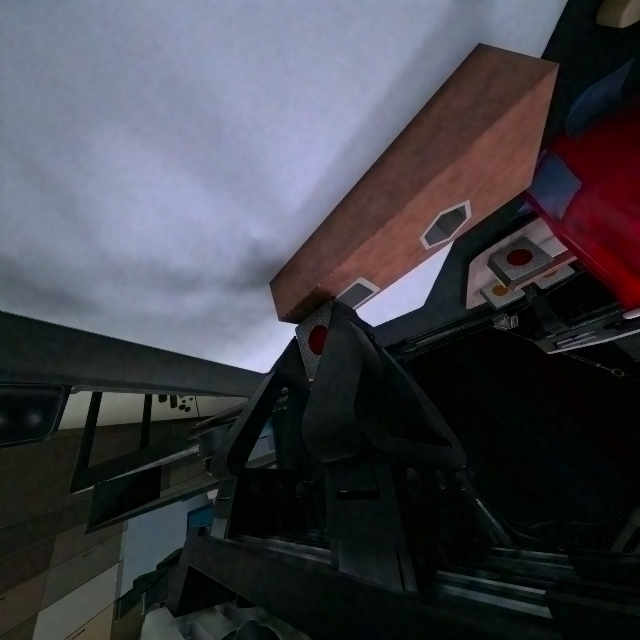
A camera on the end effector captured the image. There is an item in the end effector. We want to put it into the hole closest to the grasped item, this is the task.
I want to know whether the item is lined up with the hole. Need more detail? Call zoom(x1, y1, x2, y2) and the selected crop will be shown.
zoom(200, 240, 390, 430)
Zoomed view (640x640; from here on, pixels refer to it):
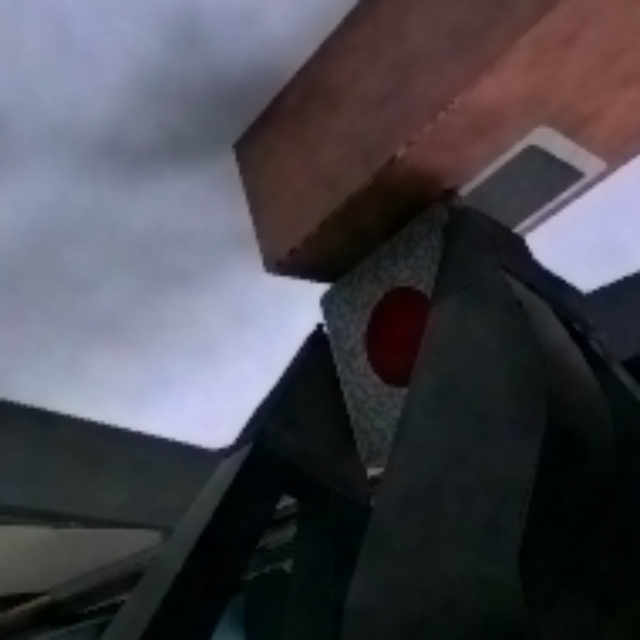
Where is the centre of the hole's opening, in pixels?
(487,216)
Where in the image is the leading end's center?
(406,257)
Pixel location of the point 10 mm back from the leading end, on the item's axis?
(422,298)
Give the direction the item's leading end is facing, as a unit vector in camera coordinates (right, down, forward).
[-0.33, -0.84, 0.42]
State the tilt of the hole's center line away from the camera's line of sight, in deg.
62°
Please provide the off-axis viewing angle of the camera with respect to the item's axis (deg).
64°
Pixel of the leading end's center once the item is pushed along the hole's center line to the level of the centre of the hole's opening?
(402,248)
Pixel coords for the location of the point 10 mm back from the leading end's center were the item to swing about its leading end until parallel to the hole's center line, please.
(421,298)
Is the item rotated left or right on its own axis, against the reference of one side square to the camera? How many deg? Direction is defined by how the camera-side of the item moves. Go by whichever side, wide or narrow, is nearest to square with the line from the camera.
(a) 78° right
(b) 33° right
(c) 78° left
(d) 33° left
d
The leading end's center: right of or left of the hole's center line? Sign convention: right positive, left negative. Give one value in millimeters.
-18.8
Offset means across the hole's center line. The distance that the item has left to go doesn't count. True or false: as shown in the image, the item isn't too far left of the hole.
False
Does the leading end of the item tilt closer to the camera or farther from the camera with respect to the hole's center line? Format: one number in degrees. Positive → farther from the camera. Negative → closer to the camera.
-2
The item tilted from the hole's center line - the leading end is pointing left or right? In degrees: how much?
0°
